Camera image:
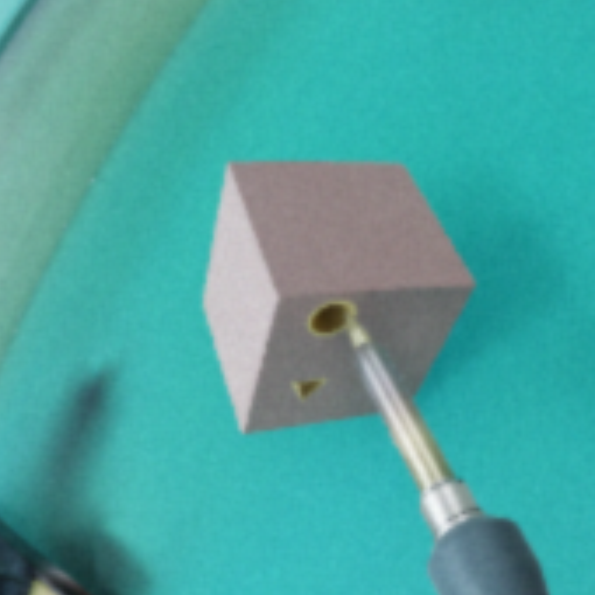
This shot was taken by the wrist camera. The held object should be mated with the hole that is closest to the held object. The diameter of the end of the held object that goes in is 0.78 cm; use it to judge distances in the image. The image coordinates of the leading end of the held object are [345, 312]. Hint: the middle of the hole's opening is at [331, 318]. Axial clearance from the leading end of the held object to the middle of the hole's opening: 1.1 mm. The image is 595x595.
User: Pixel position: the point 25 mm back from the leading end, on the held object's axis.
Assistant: [383, 382]

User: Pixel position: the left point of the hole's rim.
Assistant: [311, 327]

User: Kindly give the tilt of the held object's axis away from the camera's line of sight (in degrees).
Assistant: 46

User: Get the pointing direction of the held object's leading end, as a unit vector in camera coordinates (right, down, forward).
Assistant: [-0.39, -0.75, 0.54]

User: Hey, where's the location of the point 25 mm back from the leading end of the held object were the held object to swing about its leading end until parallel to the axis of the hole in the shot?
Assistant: [381, 392]

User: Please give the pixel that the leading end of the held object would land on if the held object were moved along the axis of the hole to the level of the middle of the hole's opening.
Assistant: [343, 308]

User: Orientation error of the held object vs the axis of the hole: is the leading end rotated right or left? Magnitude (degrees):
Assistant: 3° left

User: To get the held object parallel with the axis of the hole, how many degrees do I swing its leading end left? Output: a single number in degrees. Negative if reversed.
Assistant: -3

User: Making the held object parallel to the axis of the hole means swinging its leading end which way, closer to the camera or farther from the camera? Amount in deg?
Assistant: 7° closer

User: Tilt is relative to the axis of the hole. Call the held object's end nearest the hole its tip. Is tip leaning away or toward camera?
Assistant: away

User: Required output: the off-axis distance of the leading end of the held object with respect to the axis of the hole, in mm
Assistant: 4.1
